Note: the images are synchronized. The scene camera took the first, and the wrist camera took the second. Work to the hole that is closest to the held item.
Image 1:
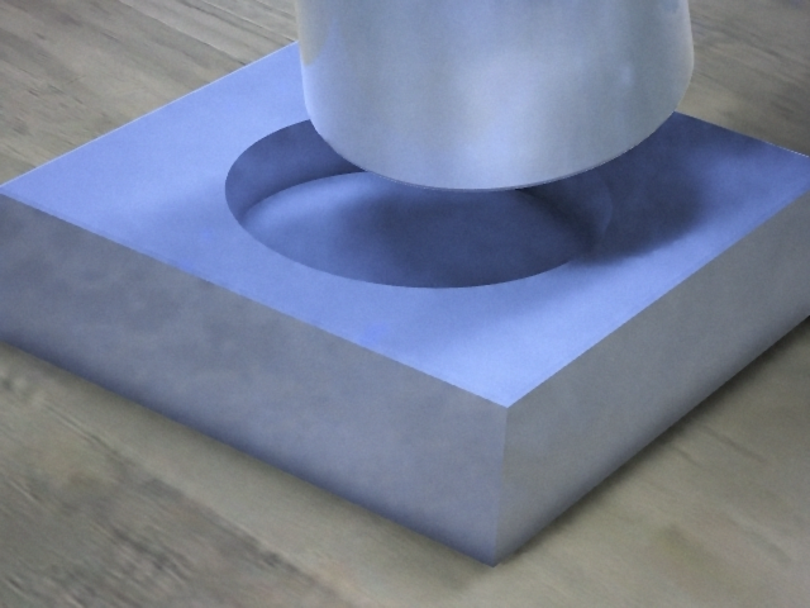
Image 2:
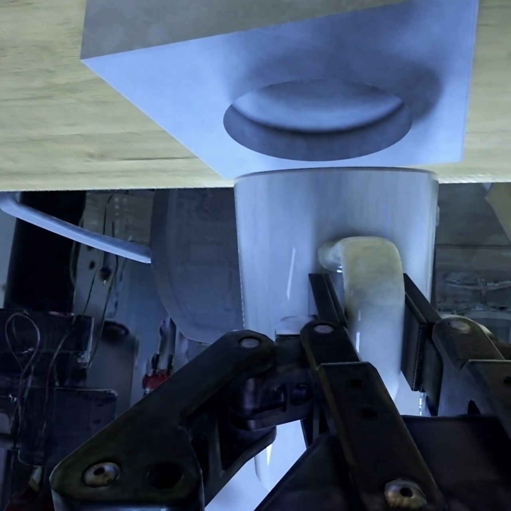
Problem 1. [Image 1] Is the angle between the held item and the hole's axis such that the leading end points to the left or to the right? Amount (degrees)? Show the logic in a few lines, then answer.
Leading end at (498, 73)
10 mm back along its center line: (494, 35)
If it were straight, that would be at (501, 30)
The difference has a component of 7.5 px to the left
At about 4.69 px/mm, that's 7.5 / 4.69 = 1.6 mm
Its rear end leans asin(1.6 / 10) = 9° that way, so its leading end points to the right
Answer: 9° right
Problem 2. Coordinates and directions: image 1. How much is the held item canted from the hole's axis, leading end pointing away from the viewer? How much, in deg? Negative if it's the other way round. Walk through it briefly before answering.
Leading end at (498, 73)
10 mm back along its center line: (494, 35)
If it were straight, that would be at (501, 30)
The difference has a component of 3.6 px toward the viewer
At about 1.89 px/mm, that's 3.6 / 1.89 = 1.9 mm
Its rear end leans asin(1.9 / 10) = 11° that way, so its leading end points away from the viewer
Answer: 11
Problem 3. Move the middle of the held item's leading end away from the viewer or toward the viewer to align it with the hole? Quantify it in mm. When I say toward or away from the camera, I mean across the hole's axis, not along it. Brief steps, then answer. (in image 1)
Image 1: leading end at (498, 73), hole at (418, 192)
Image 2: leading end at (333, 176), hole at (315, 127)
Let g be the gap along the axis, d the offset away from image 1's camera, and s the offset to the right in image 1
s ≈ 15.4 mm
In image 1 it looks 26.6 mm out along the axis: 0.89 g + 0.46 d - 0.01 s = 26.6
In image 2 it looks 19.9 mm out along the axis: 0.91 g - 0.28 d - 0.3 s = 19.9
Solving: g = 28.1 mm, d = 3.8 mm
Answer: 3.8 mm toward
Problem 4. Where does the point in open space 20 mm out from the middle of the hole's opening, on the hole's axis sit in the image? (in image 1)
(424, 110)
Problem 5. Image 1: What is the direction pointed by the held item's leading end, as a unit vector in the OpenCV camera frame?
[0.12, 0.76, 0.64]
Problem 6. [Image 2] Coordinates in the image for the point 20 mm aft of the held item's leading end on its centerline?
(333, 224)
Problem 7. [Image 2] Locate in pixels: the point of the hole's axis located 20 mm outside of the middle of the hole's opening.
(314, 169)
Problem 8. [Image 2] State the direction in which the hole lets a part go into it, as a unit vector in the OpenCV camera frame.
[0.04, -0.98, 0.18]
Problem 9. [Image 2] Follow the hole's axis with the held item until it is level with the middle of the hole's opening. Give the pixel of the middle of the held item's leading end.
(334, 113)
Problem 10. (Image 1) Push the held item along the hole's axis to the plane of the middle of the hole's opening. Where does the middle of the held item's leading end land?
(489, 189)
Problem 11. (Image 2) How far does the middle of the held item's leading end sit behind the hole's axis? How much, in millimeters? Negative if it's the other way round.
-13.6
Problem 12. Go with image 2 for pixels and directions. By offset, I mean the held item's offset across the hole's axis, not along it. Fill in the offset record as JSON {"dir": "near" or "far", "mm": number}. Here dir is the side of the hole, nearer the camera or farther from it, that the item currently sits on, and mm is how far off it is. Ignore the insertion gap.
{"dir": "near", "mm": 13.6}
